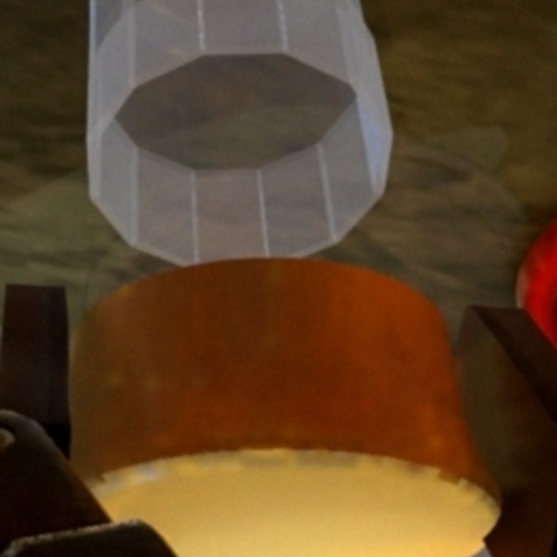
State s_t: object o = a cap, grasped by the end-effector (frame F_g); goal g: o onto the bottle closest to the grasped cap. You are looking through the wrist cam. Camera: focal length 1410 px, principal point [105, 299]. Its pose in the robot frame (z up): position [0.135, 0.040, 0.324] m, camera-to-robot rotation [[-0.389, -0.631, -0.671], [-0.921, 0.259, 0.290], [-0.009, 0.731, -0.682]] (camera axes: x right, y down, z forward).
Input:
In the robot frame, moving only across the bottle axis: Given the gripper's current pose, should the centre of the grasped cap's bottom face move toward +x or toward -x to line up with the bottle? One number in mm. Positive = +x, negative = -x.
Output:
3
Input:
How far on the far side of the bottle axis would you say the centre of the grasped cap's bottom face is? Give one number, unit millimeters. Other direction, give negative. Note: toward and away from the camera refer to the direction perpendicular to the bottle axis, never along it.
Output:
3
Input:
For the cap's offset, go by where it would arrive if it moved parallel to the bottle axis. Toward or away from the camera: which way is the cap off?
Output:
Away from the camera
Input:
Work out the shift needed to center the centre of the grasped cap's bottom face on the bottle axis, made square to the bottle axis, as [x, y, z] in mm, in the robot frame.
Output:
[3.4, -0.5, 0.0]
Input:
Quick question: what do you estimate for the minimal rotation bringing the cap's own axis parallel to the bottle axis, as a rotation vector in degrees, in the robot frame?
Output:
[6, 14, 0]
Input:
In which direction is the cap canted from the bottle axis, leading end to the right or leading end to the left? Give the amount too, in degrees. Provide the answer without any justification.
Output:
right, 2°
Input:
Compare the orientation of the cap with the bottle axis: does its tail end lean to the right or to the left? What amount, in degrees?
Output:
left, 2°
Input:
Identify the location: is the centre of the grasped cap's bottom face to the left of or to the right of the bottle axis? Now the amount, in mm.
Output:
0 mm
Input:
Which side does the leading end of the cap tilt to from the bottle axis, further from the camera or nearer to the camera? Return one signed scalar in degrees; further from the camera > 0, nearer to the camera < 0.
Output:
-15
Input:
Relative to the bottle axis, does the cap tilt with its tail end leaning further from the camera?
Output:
yes
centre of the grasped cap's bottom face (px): [257, 348]
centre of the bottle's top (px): [239, 165]
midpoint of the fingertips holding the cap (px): [253, 360]
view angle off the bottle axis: 42°
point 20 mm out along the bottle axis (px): [248, 272]
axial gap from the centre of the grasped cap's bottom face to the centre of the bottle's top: 29 mm
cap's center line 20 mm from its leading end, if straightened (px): [269, 484]
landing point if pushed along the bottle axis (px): [243, 183]
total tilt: 15°
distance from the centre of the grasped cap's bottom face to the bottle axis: 3 mm
